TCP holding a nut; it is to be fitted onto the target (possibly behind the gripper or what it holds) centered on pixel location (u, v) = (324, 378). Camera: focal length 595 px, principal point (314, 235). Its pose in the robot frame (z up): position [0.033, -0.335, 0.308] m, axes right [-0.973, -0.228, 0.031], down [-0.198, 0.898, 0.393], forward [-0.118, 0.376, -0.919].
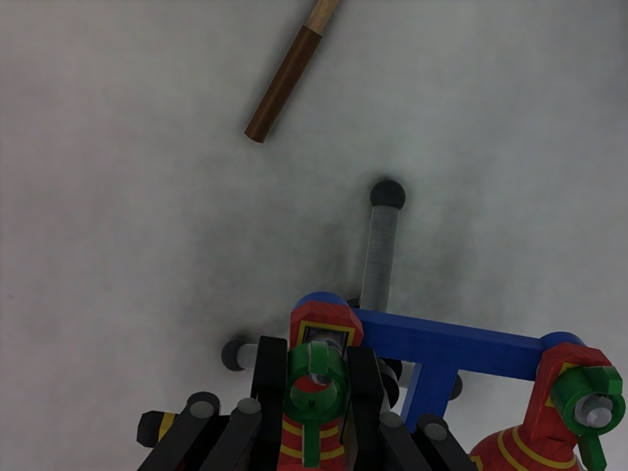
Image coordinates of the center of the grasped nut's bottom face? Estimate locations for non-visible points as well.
(312, 371)
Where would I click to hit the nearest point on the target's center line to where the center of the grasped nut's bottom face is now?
(325, 385)
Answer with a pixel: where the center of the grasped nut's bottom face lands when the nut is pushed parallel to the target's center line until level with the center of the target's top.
(311, 363)
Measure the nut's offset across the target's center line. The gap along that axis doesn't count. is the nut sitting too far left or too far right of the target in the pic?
too far left
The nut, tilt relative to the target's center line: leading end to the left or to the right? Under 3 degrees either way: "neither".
neither
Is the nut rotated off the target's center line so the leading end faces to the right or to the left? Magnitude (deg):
left, 1 degree
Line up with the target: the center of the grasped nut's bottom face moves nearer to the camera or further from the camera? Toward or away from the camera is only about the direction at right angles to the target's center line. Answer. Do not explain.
further
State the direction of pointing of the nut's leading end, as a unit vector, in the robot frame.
[0.00, 0.04, -1.00]
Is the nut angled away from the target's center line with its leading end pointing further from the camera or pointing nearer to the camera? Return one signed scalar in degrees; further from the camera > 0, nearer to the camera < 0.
2
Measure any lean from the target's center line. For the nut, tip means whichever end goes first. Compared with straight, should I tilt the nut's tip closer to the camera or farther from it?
Closer to the camera.
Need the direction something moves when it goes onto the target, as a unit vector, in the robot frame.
[0.00, 0.00, -1.00]
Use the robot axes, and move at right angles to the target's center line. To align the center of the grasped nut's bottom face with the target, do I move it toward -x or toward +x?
-x
